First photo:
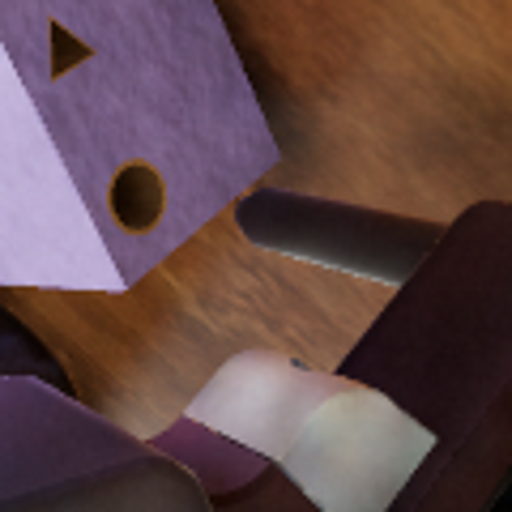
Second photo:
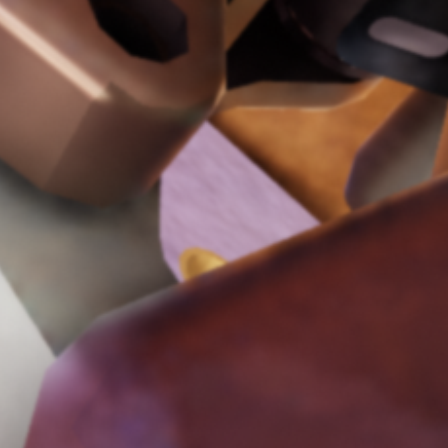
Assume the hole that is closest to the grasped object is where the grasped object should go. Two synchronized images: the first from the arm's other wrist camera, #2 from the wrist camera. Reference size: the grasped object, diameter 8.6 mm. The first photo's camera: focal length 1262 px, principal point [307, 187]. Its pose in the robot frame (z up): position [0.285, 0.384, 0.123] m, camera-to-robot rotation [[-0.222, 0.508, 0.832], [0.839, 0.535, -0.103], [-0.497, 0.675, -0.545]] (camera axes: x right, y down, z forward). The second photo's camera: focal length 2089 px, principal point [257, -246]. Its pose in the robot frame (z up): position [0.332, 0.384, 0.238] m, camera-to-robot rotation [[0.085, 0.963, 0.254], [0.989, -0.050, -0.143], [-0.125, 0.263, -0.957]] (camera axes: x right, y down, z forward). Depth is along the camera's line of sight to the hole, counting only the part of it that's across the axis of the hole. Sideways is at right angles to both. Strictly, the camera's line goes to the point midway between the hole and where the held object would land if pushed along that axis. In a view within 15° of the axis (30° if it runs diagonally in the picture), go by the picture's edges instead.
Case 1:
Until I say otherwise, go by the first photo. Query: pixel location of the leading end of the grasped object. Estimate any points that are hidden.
[250, 213]
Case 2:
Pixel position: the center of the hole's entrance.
[137, 197]
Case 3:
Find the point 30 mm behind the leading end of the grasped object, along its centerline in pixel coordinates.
[378, 244]
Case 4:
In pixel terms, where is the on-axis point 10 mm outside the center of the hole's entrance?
[182, 196]
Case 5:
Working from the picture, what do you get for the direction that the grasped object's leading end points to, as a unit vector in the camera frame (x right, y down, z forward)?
[-0.55, -0.11, 0.83]
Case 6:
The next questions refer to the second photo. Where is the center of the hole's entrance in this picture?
[221, 287]
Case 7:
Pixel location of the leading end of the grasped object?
[364, 202]
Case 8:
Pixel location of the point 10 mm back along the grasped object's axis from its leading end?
[414, 147]
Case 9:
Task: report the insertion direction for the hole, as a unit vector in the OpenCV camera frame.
[-0.60, 0.75, 0.28]
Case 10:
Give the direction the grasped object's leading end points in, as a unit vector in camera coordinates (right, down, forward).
[-0.51, 0.69, 0.52]
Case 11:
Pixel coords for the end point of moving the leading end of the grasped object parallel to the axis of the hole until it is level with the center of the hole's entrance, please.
[270, 306]
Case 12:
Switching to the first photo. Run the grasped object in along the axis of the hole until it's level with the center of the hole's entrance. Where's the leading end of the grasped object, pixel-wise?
[172, 213]
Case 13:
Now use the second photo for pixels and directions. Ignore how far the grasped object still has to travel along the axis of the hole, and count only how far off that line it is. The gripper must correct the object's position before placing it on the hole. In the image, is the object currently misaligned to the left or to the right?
To the right
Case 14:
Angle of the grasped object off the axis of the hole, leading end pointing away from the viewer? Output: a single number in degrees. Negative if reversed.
+15
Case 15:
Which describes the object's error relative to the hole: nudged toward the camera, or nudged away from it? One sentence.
It's nudged away from the camera.
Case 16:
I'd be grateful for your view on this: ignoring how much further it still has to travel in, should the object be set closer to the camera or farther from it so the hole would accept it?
closer
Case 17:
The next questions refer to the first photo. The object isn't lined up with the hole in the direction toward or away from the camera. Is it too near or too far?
Too far
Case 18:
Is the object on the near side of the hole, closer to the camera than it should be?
No
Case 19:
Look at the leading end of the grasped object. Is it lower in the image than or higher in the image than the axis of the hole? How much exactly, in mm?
lower, 2.5 mm
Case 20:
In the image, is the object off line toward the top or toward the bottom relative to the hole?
Toward the bottom
